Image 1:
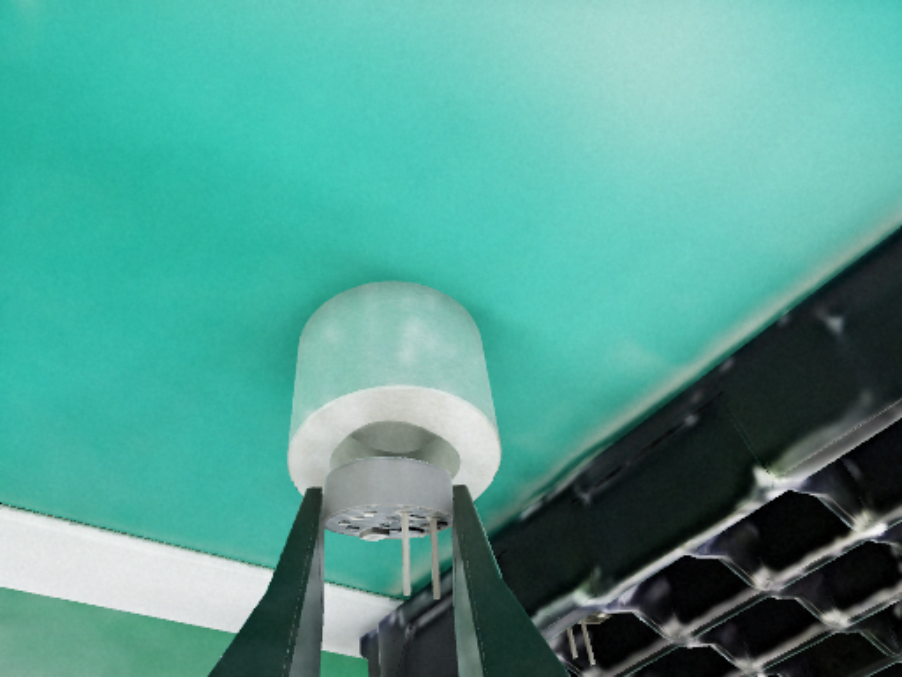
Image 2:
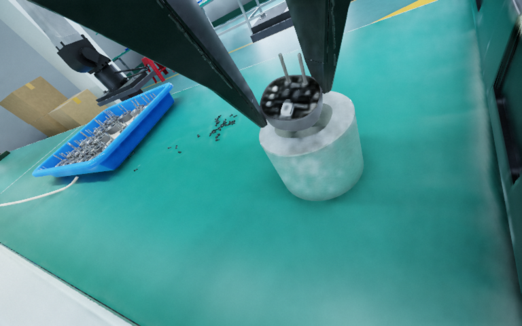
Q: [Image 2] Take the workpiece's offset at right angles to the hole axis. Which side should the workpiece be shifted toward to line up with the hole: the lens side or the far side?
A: the lens side
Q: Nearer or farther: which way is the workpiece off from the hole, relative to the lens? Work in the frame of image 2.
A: Farther
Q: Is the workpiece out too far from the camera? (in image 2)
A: Yes
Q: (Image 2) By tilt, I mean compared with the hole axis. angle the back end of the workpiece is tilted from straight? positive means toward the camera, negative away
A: +21°
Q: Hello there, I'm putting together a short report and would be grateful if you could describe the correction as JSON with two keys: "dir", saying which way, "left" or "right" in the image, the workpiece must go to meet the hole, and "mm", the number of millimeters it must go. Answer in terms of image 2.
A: {"dir": "right", "mm": 1.9}
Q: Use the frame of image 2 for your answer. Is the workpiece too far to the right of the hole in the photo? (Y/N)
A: N
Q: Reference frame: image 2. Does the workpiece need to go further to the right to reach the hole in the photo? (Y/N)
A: Y
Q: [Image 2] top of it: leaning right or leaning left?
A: right
